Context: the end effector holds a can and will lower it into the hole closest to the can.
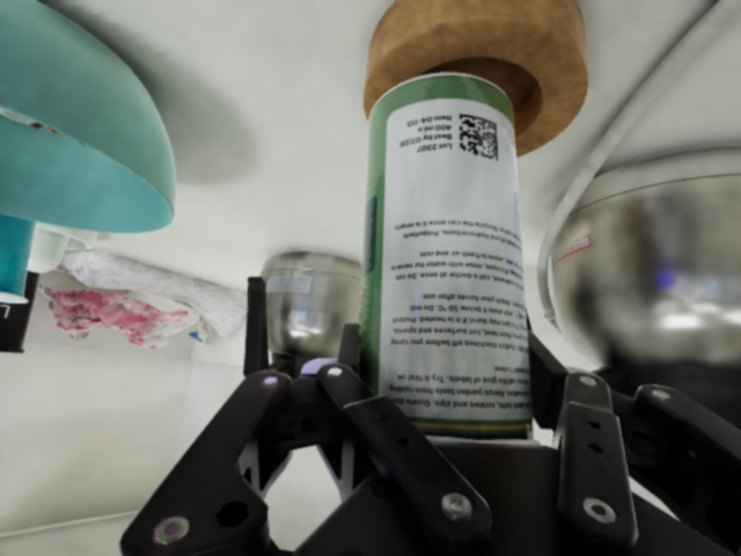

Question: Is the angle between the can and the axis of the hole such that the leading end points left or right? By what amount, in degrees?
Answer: 3° left

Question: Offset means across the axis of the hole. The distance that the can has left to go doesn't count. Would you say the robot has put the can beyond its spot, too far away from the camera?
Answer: No

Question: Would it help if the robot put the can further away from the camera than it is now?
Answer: Yes

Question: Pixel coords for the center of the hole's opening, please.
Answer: (467, 111)

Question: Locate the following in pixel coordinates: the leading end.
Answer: (438, 122)

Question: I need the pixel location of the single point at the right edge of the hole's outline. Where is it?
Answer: (540, 109)

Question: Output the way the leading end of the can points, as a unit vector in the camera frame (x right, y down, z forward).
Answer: [0.04, -0.97, 0.25]

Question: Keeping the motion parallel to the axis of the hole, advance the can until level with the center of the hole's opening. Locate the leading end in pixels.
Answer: (439, 102)
